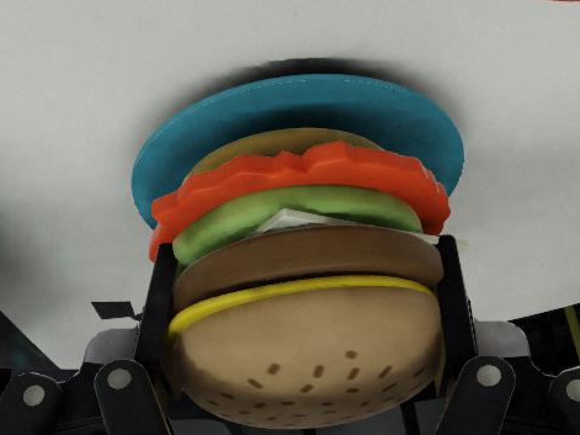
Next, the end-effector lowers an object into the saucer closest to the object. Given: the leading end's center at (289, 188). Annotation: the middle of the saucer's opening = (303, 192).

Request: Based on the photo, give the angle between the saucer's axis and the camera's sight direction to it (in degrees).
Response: 57°
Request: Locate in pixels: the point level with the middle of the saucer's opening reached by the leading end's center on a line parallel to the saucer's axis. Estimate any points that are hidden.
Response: (288, 179)
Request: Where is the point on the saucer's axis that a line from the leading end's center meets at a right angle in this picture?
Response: (305, 201)
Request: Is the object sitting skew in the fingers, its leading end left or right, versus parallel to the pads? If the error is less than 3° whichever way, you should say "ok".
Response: left
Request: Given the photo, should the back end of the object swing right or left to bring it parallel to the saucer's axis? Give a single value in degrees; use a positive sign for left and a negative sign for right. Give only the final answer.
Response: 0
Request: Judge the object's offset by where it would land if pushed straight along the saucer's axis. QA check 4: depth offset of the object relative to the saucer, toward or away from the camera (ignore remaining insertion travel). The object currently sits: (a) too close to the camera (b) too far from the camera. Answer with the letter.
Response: a
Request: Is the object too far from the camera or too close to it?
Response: Too close to the camera, by 7.9 mm.
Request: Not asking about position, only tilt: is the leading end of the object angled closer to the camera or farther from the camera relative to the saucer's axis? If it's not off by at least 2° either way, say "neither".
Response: neither
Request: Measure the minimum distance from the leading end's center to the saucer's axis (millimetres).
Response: 8.8 mm
